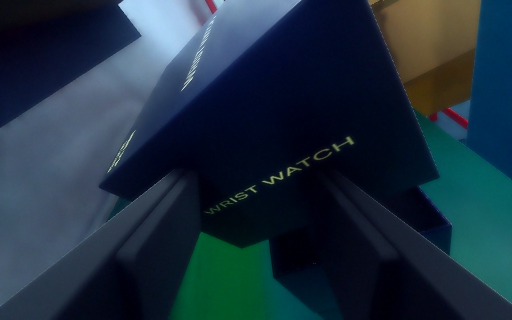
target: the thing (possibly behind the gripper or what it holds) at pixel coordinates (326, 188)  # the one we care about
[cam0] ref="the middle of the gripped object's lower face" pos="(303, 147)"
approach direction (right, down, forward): [0.46, 0.67, 0.58]
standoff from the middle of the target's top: 34.5 mm
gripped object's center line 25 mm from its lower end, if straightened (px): (286, 112)
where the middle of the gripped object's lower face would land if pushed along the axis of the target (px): (321, 184)
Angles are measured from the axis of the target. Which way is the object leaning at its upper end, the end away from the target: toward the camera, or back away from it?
Toward the camera
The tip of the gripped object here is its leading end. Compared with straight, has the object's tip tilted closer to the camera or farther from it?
Farther from the camera.
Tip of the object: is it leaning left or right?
Right.
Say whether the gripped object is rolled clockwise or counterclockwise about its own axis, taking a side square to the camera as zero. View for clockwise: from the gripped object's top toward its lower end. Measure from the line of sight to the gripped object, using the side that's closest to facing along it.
clockwise
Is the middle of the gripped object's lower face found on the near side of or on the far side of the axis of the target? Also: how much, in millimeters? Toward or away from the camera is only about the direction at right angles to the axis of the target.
5.4 mm to the far side
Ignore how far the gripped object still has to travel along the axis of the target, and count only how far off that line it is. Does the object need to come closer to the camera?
Yes.
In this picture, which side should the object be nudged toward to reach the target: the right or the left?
It should be nudged toward the right.
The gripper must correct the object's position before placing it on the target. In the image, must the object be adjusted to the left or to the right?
To the right
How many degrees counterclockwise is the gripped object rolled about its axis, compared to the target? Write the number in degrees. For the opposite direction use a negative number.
-7.1
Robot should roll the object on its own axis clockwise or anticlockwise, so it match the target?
anticlockwise
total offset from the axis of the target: 5.8 mm
